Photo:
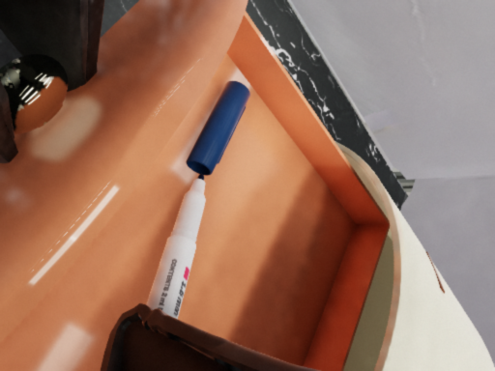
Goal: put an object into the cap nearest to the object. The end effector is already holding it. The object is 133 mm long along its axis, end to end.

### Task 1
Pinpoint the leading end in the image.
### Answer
(201, 174)

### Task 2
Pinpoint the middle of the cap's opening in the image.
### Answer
(198, 168)

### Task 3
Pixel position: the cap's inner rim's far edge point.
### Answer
(196, 172)

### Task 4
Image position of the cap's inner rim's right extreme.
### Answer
(210, 173)

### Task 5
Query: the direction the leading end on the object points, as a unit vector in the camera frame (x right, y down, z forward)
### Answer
[0.13, -0.72, 0.68]

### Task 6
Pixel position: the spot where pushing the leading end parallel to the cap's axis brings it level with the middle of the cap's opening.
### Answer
(204, 168)

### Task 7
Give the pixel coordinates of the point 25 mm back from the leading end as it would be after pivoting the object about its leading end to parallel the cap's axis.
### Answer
(173, 231)

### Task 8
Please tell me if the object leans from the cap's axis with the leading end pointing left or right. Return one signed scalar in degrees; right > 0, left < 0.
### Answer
-7

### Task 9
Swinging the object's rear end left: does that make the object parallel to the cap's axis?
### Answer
yes

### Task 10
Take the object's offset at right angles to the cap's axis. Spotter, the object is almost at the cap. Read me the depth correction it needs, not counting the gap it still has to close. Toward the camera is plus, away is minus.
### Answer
-2 mm

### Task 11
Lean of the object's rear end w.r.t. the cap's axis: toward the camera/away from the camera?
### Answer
toward

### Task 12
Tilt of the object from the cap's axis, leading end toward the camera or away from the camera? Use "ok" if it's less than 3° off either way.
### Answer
away
